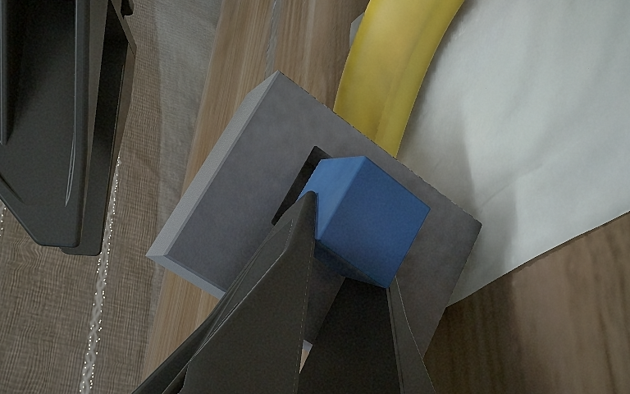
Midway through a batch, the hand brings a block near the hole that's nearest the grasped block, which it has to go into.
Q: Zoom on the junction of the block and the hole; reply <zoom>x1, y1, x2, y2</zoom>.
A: <zoom>140, 80, 430, 370</zoom>
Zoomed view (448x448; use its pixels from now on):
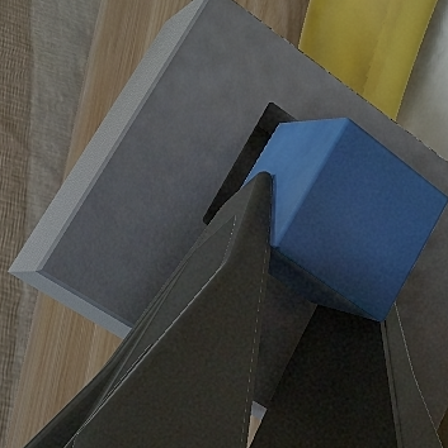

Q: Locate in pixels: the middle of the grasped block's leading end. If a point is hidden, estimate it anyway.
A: (295, 213)

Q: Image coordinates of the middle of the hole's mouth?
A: (293, 198)

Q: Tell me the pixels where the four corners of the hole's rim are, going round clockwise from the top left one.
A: (270, 100), (377, 177), (315, 296), (201, 221)

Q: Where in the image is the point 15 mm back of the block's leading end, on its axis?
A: (335, 217)

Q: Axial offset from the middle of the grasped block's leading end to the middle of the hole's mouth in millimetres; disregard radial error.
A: 2 mm

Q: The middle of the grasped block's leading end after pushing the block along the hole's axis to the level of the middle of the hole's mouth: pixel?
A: (291, 214)

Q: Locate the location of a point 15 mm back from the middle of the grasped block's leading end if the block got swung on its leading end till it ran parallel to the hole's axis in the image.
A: (332, 208)

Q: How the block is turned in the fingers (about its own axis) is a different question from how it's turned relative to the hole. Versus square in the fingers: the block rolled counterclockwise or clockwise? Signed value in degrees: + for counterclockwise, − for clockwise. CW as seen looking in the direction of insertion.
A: -0.6

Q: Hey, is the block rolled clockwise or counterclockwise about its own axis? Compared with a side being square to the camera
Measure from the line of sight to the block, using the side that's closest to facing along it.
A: Clockwise

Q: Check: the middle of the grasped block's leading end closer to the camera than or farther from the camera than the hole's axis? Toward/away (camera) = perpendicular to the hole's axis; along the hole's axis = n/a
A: Closer

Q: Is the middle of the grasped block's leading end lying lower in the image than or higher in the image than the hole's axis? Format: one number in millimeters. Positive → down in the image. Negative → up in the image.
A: +3

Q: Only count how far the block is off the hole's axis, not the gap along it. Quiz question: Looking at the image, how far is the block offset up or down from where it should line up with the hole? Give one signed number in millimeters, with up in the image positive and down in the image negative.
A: -3 mm

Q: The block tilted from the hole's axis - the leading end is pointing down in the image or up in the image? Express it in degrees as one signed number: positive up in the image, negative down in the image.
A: +6.3

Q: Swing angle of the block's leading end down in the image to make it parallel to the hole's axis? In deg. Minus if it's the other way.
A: +6.3

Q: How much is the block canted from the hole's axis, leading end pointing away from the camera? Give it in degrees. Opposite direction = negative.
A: -0.8
